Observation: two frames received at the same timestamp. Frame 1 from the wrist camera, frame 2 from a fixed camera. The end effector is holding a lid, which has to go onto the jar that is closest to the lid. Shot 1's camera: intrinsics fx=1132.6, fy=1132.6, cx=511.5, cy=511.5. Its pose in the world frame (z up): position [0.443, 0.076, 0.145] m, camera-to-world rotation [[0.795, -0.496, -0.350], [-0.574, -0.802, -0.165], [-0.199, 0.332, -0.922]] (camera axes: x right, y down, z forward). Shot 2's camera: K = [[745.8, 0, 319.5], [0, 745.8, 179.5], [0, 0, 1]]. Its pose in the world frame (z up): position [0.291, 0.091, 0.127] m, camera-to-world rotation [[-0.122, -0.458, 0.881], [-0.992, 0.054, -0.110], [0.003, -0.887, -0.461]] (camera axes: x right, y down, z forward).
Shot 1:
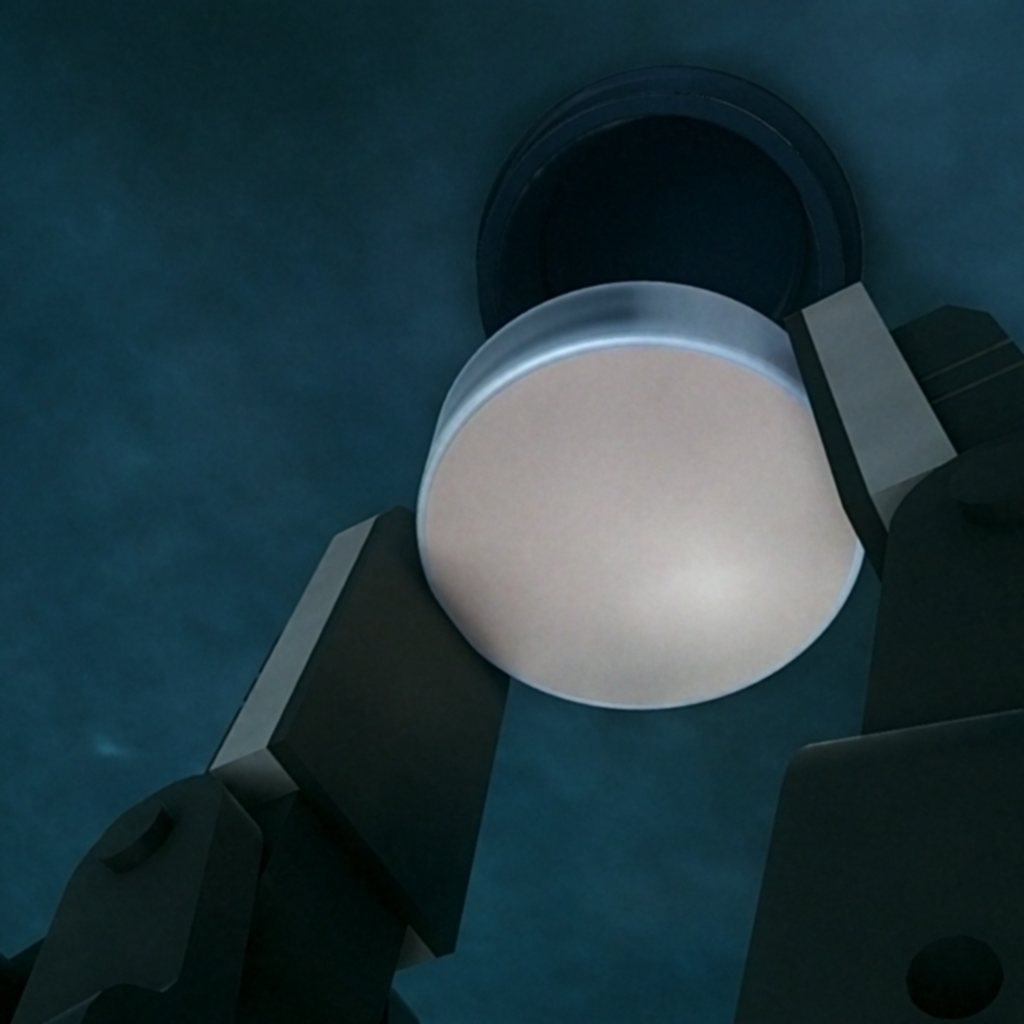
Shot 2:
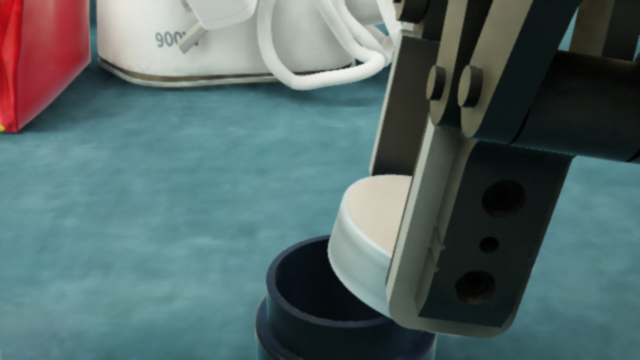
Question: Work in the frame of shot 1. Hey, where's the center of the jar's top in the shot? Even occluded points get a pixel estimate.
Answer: (653, 287)

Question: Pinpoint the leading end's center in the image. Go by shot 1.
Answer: (635, 475)

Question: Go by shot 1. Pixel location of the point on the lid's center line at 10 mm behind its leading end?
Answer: (637, 531)

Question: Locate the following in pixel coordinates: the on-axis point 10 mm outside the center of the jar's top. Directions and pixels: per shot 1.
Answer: (644, 303)

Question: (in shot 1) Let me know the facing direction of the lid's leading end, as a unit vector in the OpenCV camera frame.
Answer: [0.07, -0.53, 0.84]

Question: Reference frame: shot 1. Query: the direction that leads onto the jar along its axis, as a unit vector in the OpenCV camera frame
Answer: [0.20, -0.33, 0.92]

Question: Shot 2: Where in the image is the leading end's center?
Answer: (420, 272)

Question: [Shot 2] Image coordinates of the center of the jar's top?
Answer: (346, 275)

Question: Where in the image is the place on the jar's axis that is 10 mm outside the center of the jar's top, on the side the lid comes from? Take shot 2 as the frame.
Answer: (347, 237)

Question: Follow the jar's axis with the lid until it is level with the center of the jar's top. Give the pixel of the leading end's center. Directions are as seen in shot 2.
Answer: (418, 299)

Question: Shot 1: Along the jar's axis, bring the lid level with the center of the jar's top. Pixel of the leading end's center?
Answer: (642, 454)

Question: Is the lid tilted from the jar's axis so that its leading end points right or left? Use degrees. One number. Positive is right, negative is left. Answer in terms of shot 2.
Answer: -14

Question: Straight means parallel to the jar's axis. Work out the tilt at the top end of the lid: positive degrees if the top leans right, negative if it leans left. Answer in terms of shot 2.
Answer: +14°

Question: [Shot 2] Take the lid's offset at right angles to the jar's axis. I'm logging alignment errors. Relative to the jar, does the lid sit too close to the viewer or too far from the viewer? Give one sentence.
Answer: It sits too close to the viewer.

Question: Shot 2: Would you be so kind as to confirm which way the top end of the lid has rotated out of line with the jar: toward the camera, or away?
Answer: Away

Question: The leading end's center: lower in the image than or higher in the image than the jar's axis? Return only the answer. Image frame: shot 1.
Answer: Lower
